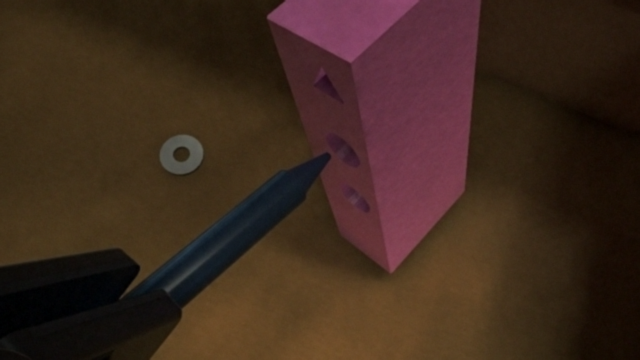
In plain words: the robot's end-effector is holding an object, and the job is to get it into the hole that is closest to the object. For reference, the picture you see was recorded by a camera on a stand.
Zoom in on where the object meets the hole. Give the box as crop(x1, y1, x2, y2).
crop(210, 90, 420, 300)
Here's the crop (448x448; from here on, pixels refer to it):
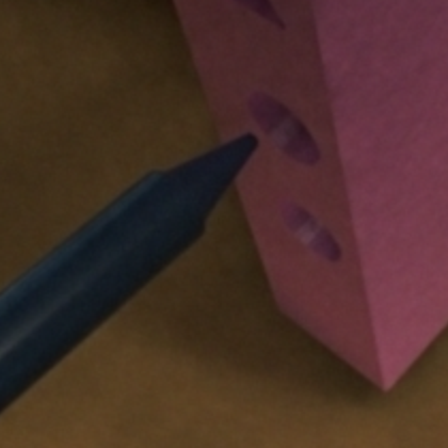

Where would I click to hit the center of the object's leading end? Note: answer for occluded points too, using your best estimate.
(253, 138)

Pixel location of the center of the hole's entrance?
(283, 129)

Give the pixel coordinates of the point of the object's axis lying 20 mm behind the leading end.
(140, 233)

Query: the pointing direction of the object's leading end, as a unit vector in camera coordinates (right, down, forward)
[0.66, -0.57, 0.49]

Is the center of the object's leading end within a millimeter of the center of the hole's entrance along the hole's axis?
no

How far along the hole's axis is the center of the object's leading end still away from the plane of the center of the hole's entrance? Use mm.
5.3 mm

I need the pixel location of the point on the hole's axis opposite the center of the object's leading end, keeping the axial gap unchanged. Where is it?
(255, 156)

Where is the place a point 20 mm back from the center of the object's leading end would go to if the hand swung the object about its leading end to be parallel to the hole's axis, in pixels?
(139, 249)

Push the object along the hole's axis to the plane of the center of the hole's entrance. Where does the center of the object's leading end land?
(282, 111)

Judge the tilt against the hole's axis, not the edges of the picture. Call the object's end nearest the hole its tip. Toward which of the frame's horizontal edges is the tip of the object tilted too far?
Toward the bottom edge

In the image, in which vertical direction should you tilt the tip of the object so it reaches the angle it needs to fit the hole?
Up

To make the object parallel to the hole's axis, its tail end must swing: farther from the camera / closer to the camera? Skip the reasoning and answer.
farther

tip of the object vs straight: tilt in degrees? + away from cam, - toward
+13°

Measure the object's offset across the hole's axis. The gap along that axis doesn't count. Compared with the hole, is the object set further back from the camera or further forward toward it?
Further forward

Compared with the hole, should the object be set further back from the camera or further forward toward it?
Further back
